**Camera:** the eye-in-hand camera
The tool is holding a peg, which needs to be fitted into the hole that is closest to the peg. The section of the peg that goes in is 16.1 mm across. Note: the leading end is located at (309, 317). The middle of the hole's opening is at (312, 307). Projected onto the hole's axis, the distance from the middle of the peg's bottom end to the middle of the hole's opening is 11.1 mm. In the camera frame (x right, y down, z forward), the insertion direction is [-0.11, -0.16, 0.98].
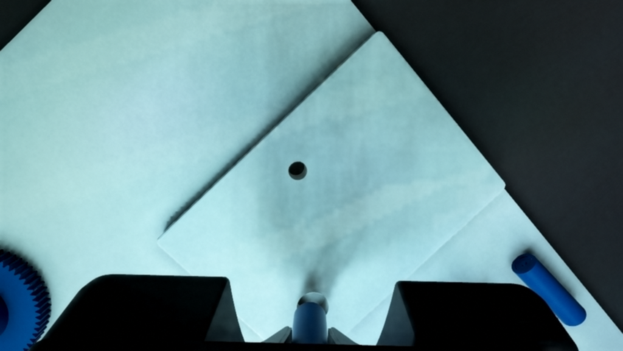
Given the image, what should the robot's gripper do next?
Swing the peg's tail end 5° right and 8° away from the camera, pivoting on its leading end. Move the peg 2.6 mm right and 1.3 mm away from the camera. Then push it straight in.
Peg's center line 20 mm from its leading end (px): (309, 336)
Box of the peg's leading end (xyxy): [293, 301, 326, 333]
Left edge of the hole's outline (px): (297, 311)
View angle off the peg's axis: 23°
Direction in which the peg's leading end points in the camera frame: [0.00, -0.04, 1.00]
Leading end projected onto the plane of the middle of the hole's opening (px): (307, 306)
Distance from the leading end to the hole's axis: 2.9 mm
